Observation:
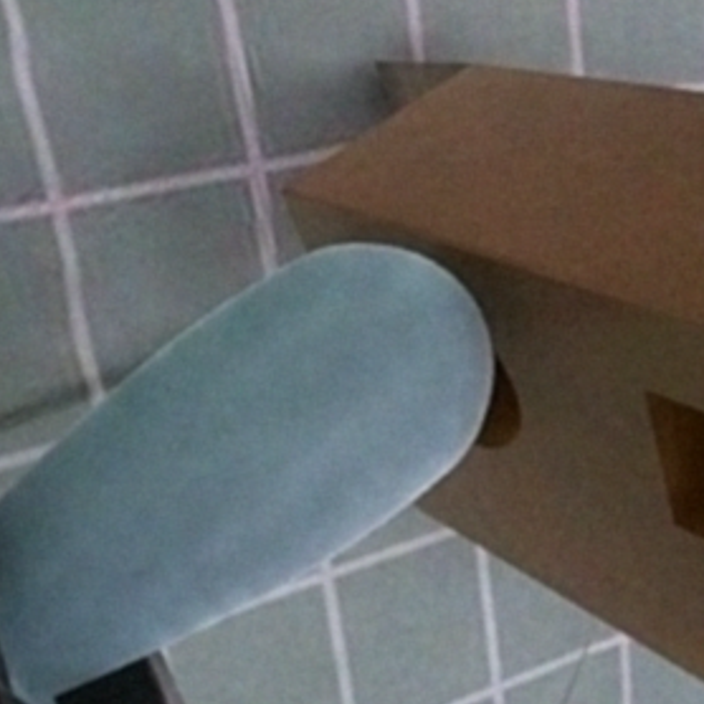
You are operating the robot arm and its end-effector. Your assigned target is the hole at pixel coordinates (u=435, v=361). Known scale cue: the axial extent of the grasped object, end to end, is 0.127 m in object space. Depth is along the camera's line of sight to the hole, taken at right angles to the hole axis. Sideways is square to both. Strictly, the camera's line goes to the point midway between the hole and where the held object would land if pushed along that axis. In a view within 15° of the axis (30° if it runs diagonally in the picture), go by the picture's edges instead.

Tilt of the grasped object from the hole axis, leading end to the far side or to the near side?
Near side
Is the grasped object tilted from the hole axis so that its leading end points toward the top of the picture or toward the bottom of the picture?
Down
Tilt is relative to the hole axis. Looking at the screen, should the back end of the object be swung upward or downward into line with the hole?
downward
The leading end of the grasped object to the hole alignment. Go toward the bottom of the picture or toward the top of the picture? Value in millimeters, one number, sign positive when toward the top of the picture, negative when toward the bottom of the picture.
-3.9
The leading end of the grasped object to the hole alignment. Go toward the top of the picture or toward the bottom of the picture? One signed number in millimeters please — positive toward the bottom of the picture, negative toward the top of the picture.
3.9
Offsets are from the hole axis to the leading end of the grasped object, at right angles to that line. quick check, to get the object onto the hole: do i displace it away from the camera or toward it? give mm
away from the camera, 20.9 mm
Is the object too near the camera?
Yes
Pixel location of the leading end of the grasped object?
x=462, y=300
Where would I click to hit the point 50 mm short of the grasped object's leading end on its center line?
x=104, y=552
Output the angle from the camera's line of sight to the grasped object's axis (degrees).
68°
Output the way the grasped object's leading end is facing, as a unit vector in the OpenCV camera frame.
[0.76, -0.53, 0.37]
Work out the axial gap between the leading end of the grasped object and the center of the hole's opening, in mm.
1.6 mm
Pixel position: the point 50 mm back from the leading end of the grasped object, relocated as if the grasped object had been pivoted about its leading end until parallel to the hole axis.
x=123, y=575
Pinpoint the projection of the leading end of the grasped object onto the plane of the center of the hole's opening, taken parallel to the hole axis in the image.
x=471, y=294
